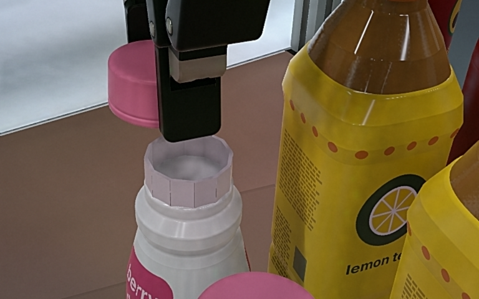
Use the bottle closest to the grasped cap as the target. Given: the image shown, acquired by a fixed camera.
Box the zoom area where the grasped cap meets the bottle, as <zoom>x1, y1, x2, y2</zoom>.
<zoom>30, 10, 300, 280</zoom>
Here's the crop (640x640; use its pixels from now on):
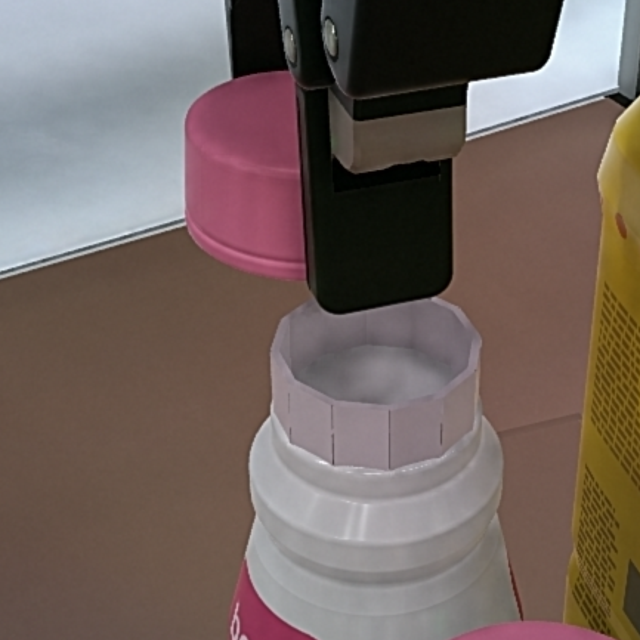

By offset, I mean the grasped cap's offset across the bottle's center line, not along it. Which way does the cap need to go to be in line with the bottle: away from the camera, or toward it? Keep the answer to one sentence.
It needs to go toward the camera.

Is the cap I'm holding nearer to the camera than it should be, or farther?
It's farther than it should be.

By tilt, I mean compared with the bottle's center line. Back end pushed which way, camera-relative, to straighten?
Toward the camera.

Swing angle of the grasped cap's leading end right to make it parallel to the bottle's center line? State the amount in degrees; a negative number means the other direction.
2

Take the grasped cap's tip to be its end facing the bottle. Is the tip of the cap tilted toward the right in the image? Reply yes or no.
no

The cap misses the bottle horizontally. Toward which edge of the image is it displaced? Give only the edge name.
left

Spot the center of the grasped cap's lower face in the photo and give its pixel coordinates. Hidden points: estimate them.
(308, 222)

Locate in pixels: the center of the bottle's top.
(377, 344)

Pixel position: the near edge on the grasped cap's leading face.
(307, 285)

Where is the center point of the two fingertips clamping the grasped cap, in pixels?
(337, 235)

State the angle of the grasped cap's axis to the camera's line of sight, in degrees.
61°

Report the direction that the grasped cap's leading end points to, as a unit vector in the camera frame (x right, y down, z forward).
[-0.08, 0.84, 0.53]

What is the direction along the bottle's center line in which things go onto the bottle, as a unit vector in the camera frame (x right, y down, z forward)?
[-0.04, 0.80, 0.59]

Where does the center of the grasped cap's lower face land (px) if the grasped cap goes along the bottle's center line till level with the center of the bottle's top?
(310, 286)

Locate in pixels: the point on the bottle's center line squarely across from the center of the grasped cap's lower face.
(377, 279)
